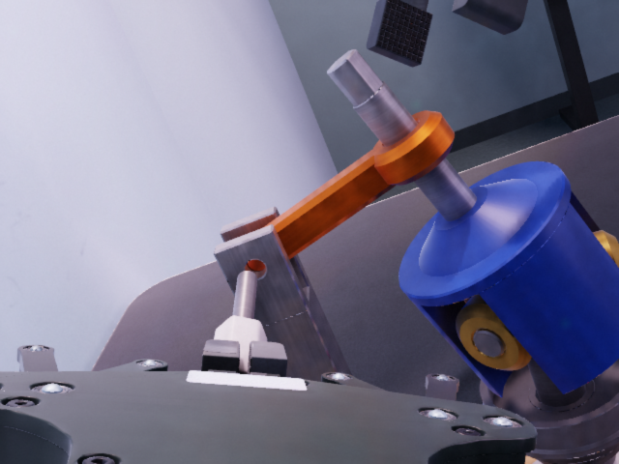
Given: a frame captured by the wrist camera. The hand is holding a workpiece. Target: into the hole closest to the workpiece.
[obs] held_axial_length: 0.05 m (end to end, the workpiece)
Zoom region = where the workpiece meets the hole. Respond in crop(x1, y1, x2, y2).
crop(200, 230, 320, 350)
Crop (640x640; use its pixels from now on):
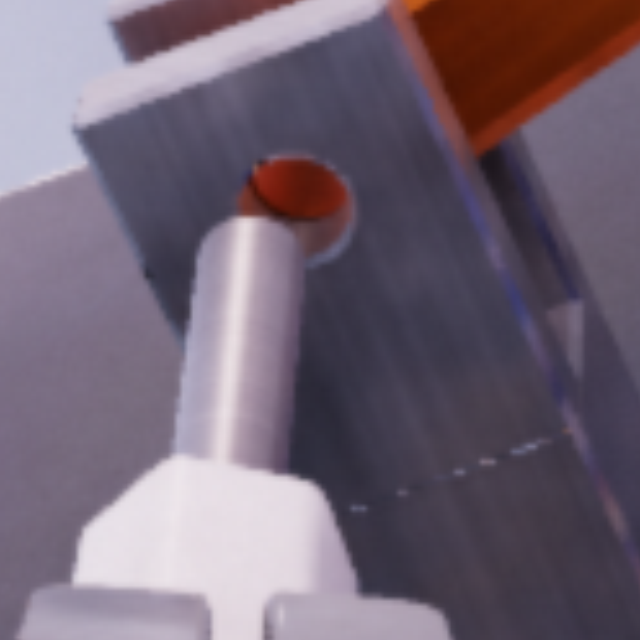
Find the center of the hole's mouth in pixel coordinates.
(294, 210)
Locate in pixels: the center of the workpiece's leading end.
(252, 252)
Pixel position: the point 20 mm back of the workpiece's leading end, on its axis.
(230, 463)
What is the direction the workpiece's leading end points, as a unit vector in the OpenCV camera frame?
[-0.01, -0.50, 0.87]
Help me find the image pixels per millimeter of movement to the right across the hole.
17.2
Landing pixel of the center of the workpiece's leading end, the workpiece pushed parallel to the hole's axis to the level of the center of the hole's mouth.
(263, 203)
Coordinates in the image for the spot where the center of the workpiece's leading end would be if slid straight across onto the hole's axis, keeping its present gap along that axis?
(285, 258)
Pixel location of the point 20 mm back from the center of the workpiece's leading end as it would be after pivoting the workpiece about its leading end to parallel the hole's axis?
(217, 420)
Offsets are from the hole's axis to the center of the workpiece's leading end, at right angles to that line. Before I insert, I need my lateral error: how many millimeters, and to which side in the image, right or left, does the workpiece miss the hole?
1.9 mm, left
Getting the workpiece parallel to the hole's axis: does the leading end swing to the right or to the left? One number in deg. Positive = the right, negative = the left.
+3
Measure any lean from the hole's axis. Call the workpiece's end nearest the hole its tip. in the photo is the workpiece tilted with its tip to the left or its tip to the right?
left
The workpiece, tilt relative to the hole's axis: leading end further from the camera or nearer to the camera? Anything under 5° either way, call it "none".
nearer
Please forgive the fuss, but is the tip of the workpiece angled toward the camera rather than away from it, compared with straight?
Yes
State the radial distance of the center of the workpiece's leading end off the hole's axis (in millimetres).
1.9
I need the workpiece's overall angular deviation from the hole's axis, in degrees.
8
